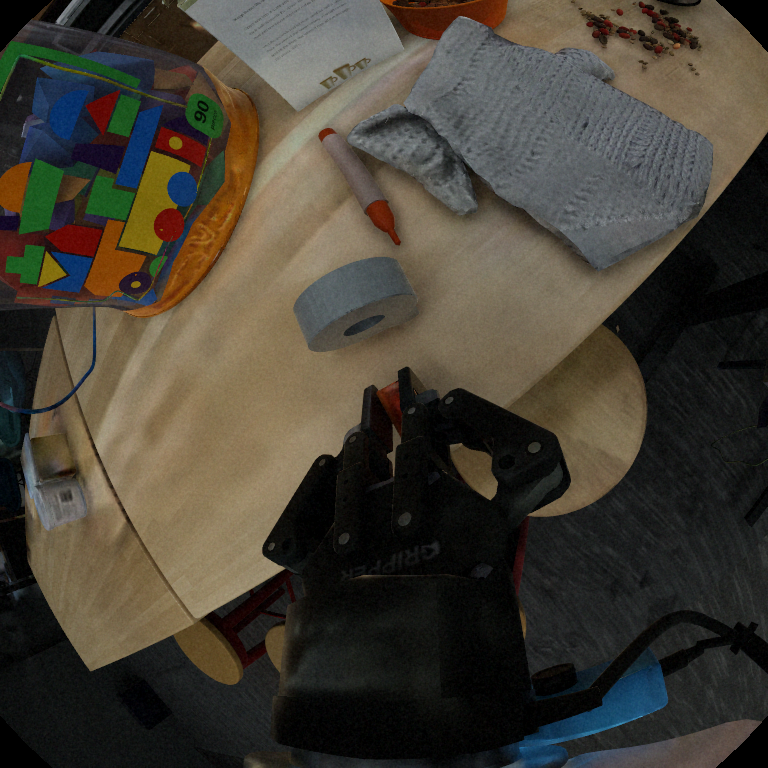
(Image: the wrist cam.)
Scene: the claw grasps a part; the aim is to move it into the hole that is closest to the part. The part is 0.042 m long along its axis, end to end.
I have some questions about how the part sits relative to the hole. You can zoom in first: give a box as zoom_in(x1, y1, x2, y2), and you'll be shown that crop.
zoom_in(290, 290, 430, 430)
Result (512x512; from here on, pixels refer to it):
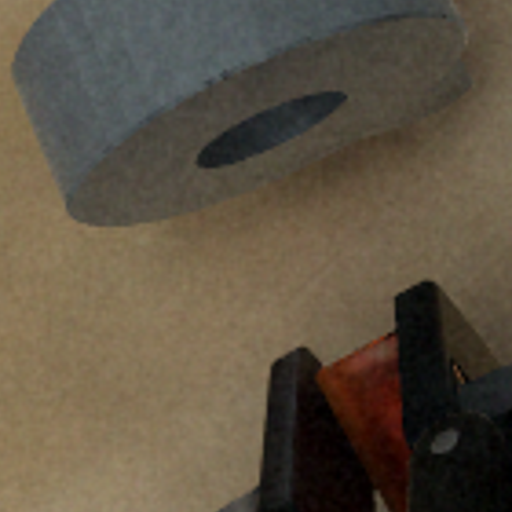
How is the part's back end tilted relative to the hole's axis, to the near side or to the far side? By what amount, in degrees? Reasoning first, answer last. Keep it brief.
If it were straight, the part would be seen about 85° from end-on
It's seen about 92° from end-on
Its back end leans 92 - 85 = 7° to the far side, so its leading end points to the near side
Answer: 7° to the far side
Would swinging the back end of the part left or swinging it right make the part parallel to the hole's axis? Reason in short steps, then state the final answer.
Leading end at (370, 343)
10 mm back along its center line: (400, 400)
If it were straight, that would be at (397, 401)
The difference has a component of 3.5 px right
At about 6.49 px/mm, that's 3.5 / 6.49 = 0.5 mm
Its back end leans asin(0.5 / 10) = 3° that way, so its leading end points left
Answer: left
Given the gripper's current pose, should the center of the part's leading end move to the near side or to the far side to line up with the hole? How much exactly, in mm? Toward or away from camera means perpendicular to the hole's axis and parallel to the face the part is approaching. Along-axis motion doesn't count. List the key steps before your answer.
Leading end at (370, 343), hole at (271, 129)
Gap along the axis ≈ 33.5 mm
Pushed straight in, it lands at (281, 150)
Its miss has a component of 23.2 px to the far side
Scale that way ≈ 1.64 px/mm
Offset = 23.2 / 1.64 = 14.1 mm
Answer: 14.1 mm to the near side
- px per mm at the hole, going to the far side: 1.8
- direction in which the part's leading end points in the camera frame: [-0.47, -0.88, -0.03]
